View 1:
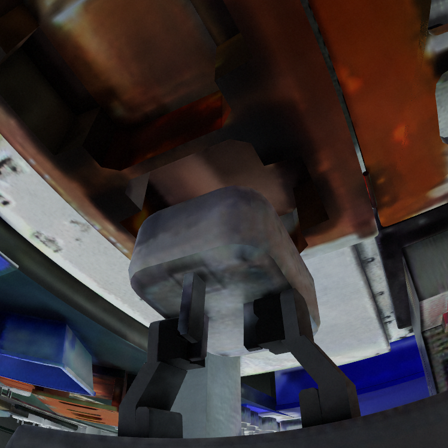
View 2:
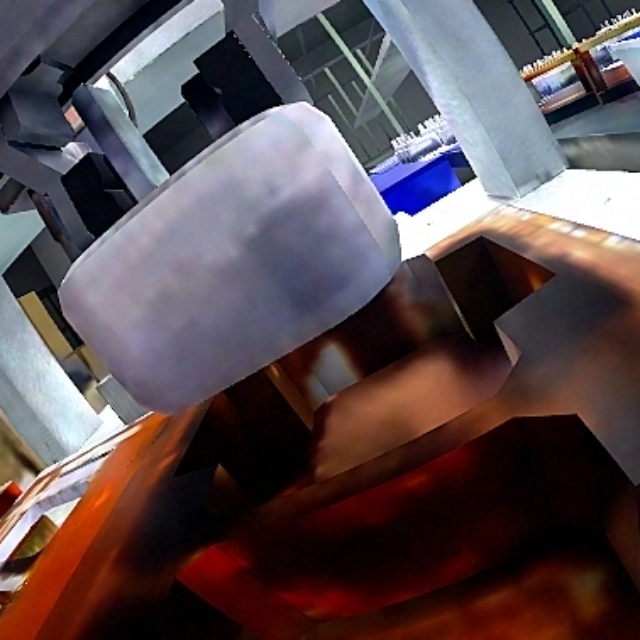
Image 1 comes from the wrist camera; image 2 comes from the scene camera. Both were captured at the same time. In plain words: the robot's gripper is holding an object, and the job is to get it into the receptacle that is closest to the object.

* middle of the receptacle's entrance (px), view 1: (224, 222)
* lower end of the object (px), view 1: (233, 256)
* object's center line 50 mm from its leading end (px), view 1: (231, 363)
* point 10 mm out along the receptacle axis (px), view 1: (224, 239)
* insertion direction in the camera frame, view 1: [0.01, -0.64, 0.77]
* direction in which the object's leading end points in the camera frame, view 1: [0.03, -0.58, 0.81]
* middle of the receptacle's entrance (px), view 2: (344, 349)
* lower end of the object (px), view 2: (284, 288)
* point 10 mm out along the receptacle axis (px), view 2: (321, 316)
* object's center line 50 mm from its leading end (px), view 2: (158, 111)
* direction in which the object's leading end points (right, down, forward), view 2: [0.56, 0.79, 0.27]
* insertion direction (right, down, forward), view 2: [0.54, 0.82, 0.19]
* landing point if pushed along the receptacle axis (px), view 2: (330, 355)
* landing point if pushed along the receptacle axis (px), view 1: (232, 222)
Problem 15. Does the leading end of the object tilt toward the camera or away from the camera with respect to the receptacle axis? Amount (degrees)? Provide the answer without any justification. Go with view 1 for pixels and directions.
away, 5°
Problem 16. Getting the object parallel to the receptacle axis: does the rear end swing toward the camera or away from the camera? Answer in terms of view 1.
away
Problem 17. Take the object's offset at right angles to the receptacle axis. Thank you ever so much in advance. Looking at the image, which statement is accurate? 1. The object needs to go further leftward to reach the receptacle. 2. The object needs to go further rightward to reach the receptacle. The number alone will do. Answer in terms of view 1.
1
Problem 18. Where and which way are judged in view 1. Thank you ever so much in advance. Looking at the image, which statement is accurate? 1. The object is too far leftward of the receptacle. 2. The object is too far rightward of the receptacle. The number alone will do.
2
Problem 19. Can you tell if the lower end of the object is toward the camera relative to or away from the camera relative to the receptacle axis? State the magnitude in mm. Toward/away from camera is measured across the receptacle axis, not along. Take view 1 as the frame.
toward, 0.5 mm
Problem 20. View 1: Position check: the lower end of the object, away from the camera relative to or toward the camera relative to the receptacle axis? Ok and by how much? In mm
toward, 0.5 mm
